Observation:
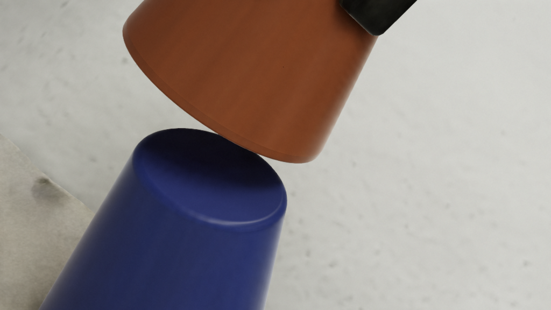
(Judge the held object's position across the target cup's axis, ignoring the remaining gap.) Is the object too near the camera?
No
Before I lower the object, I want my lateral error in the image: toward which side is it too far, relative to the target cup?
The left.
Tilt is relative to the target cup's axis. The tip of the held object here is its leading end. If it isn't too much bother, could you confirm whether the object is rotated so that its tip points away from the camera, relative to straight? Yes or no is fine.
No
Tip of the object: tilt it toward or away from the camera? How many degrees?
Away, 11°
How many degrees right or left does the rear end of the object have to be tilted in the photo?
13° left.
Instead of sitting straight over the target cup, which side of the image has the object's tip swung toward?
Left
